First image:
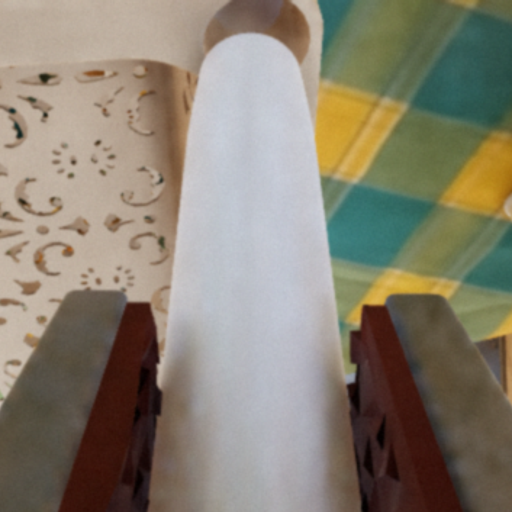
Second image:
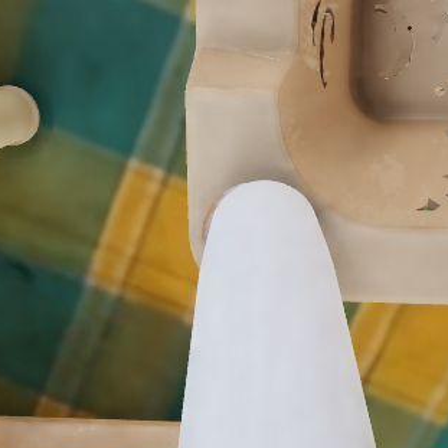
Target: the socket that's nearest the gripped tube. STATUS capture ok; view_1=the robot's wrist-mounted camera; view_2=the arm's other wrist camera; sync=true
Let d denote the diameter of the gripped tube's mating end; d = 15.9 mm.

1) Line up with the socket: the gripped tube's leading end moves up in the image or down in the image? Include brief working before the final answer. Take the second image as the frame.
Leading end at (264,231), socket at (256,237)
Gap along the axis ≈ 6.1 mm
Pushed straight in, it lands at (268,222)
Its miss has a component of 15.1 px up in the image
Scale that way ≈ 6.67 px/mm
Offset = 15.1 / 6.67 = 2.3 mm
Answer: down

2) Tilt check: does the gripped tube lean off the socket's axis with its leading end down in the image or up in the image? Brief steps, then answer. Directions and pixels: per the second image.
Leading end at (264,231)
50 mm back along its center line: (274,422)
If it were straight, that would be at (214,355)
The difference has a component of 67.7 px down in the image
At about 10.07 px/mm, that's 67.7 / 10.07 = 6.7 mm
Its back end leans asin(6.7 / 50) = 8° that way, so its leading end points up in the image
Answer: up
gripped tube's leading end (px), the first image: (250,80)
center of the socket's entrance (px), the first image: (256,42)
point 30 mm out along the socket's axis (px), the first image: (284,175)
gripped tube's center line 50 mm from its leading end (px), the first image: (252,310)
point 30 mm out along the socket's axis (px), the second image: (231,295)
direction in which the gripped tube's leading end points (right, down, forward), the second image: [0.00, -0.46, 0.89]
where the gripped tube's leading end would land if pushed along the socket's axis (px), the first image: (245,56)

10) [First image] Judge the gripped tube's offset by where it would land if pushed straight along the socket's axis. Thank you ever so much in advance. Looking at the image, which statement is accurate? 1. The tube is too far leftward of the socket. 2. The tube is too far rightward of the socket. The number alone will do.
1

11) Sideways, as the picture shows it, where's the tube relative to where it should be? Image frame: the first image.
Too far left

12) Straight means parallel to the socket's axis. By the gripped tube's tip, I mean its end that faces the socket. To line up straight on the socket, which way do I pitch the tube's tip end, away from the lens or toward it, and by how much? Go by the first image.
Toward the lens, 9°

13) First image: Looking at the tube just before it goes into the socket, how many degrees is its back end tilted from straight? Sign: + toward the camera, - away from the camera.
+9°
